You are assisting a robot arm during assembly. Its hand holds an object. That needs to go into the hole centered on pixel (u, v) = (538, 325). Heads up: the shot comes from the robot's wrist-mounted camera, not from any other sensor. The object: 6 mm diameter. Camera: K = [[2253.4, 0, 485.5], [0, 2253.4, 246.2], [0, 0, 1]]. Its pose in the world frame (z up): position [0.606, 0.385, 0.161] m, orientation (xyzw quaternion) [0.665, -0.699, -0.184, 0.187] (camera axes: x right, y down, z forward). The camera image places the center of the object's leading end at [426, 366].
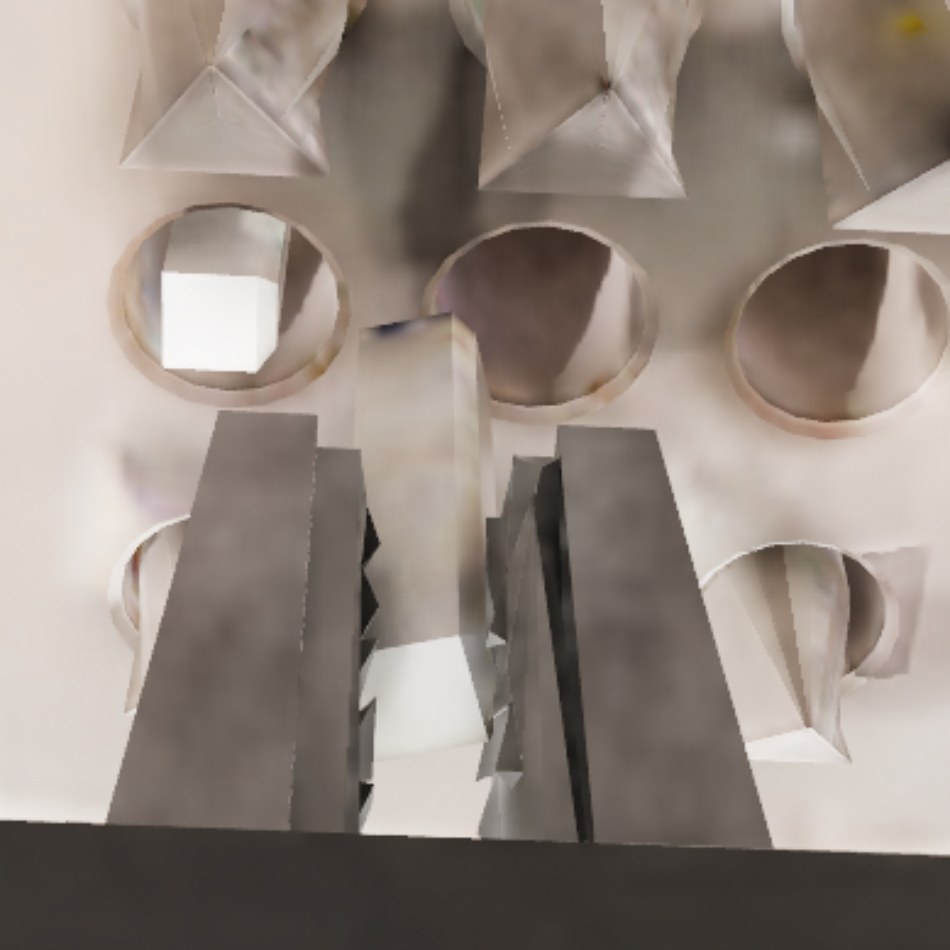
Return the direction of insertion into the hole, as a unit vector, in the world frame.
[0.00, 0.00, -1.00]
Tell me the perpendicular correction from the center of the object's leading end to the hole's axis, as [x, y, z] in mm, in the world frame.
[-0.3, -6.1, 0.0]
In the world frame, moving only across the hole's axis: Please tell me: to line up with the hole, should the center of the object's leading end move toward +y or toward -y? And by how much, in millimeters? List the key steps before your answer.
Move to the right ≈ 6.1 mm, along [-0.02, -1.00, 0.00]
Move further from the camera ≈ 0.2 mm, along [-1.00, 0.02, 0.00]
y: 6.1 × -1.0 + 0.2 × 0.02 = -6.1 mm
Final answer: -y, 6.1 mm
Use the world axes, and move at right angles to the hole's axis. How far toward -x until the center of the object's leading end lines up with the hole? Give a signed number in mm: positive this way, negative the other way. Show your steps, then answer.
Move to the right ≈ 6.1 mm, along [-0.02, -1.00, 0.00]
Move further from the camera ≈ 0.2 mm, along [-1.00, 0.02, 0.00]
x: 6.1 × -0.02 + 0.2 × -1.0 = -0.3 mm
Final answer: 0.3
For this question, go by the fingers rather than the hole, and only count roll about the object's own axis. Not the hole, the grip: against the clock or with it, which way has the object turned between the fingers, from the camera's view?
against
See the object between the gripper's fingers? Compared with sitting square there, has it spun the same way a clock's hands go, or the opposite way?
It has spun the opposite way to a clock's hands, by 16°.
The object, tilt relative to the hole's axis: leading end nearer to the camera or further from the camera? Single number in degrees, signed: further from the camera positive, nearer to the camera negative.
1
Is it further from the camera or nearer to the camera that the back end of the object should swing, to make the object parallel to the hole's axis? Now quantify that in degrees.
further, 1°
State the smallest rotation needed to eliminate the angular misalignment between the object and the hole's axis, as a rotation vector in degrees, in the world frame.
[-1, -1, 0]
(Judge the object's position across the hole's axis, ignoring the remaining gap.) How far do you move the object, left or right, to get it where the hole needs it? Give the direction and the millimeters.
6.1 mm right
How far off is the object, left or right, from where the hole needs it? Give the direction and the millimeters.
6.1 mm left
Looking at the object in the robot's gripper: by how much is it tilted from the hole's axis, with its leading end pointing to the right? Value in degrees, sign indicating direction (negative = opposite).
-1
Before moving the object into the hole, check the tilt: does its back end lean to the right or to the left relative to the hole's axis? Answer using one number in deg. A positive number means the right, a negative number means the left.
1
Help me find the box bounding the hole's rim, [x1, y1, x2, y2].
[430, 231, 647, 415]
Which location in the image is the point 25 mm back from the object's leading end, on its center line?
[428, 672]
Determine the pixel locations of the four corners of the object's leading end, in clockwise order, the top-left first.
[358, 329], [470, 307], [493, 401], [384, 422]
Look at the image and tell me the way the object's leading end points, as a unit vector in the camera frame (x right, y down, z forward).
[-0.02, -0.49, 0.87]
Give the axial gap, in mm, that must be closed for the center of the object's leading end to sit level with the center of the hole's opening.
3.9 mm
